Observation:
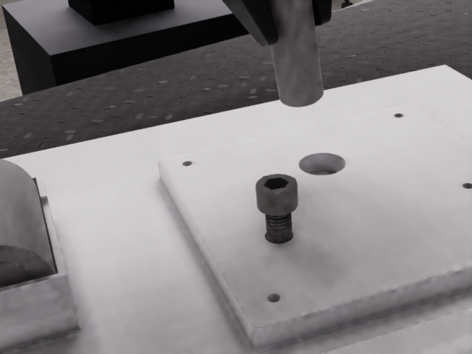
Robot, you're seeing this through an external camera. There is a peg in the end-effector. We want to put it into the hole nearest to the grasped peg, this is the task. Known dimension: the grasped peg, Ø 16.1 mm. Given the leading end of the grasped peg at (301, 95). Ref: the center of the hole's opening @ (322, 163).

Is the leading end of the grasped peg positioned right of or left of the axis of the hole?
Left
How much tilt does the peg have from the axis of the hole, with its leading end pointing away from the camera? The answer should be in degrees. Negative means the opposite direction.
+9
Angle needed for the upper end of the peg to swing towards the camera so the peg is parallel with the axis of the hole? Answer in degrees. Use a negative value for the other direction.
-9
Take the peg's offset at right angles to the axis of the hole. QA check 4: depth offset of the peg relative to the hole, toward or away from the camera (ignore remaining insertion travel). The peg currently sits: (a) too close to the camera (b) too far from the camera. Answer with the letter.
b
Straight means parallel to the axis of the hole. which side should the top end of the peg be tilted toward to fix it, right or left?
right
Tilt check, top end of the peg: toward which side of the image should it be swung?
Right
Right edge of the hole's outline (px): (345, 162)
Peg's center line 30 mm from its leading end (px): (290, 21)
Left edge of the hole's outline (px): (298, 164)
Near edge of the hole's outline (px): (322, 174)
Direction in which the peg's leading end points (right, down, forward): [0.18, 0.77, 0.61]
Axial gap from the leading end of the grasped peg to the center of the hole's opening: 25.3 mm
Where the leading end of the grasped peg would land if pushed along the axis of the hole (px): (304, 157)
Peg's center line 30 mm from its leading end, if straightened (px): (298, 14)
